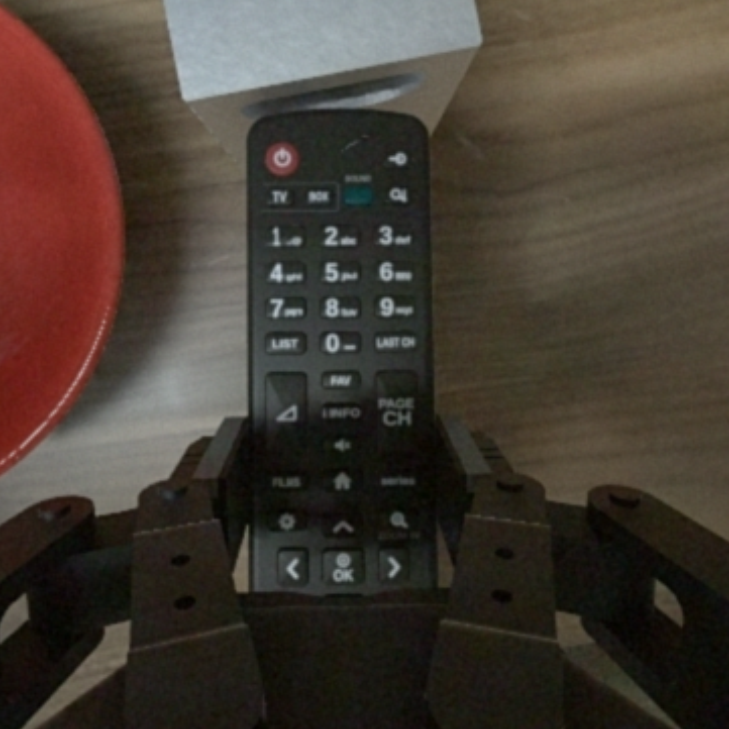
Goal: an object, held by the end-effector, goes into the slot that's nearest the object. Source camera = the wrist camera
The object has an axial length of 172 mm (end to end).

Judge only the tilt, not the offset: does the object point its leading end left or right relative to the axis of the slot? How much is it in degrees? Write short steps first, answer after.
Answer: Leading end at [338, 113]
50 mm back along its center line: [340, 313]
If it were straight, that would be at [376, 309]
The difference has a component of 35.4 px left
At about 4.0 px/mm, that's 35.4 / 4.0 = 8.8 mm
Its tail end leans asin(8.8 / 50) = 10° that way, so its leading end points right
Answer: Right, 10°
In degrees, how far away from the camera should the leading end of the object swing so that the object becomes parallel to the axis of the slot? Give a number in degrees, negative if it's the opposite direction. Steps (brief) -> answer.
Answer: If it were straight, the object would be seen about 74° from end-on
It's seen about 73° from end-on
Its tail end leans 74 - 73 = 1° closer to the camera, so its leading end points farther from the camera
Answer: -1
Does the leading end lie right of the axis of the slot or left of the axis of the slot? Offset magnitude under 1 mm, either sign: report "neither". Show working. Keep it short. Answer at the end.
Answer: Leading end at [338, 113], slot at [333, 100]
Gap along the axis ≈ 4.0 mm
Pushed straight in, it lands at [335, 97]
Its miss has a component of 2.0 px right
Scale that way ≈ 3.98 px/mm
Offset = 2.0 / 3.98 = 0.5 mm
Answer: neither
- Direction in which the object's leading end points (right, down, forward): [-0.01, -1.00, 0.00]
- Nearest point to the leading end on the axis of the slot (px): [336, 115]
